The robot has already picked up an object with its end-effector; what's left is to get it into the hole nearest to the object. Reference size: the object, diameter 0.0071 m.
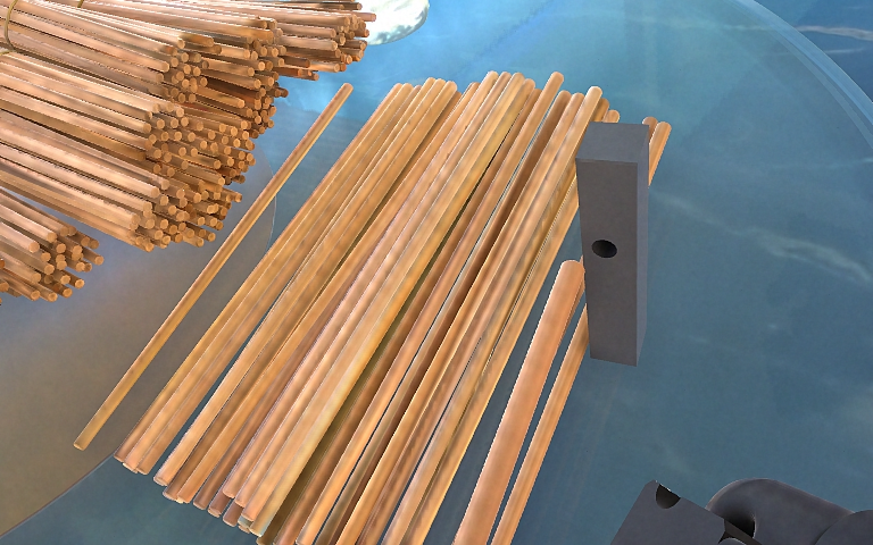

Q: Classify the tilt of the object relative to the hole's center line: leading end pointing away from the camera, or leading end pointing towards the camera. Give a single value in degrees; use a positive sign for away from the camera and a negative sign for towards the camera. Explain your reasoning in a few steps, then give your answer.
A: Leading end at x=573, y=267
50 mm back along its center line: x=521, y=406
If it were straight, that would be at x=523, y=408
The difference has a component of 0.5 px towards the camera
At about 1.94 px/mm, that's 0.5 / 1.94 = 0.3 mm
Its rear end leans asin(0.3 / 50) = 0° that way
Answer: 0
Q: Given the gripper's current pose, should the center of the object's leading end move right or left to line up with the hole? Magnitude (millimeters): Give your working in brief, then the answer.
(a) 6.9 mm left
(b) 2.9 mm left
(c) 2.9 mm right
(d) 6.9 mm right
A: Leading end at x=573, y=267, hole at x=604, y=249
Gap along the axis ≈ 13.4 mm
Pushed straight in, it lands at x=584, y=236
Its miss has a component of 22.8 px left
Scale that way ≈ 3.32 px/mm
Offset = 22.8 / 3.32 = 6.9 mm
Answer: d
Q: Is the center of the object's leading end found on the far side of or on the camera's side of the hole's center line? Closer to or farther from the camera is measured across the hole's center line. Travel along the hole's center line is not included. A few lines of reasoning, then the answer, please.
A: Leading end at x=573, y=267, hole at x=604, y=249
Gap along the axis ≈ 13.4 mm
Pushed straight in, it lands at x=584, y=236
Its miss has a component of 5.7 px towards the camera
Scale that way ≈ 2.25 px/mm
Offset = 5.7 / 2.25 = 2.5 mm
Answer: camera's side
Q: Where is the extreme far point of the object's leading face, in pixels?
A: x=570, y=275
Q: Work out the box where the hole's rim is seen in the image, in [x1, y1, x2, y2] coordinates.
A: [591, 239, 617, 257]
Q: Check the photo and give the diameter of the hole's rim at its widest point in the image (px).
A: 26 px
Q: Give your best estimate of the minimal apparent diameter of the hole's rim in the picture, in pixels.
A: 18 px
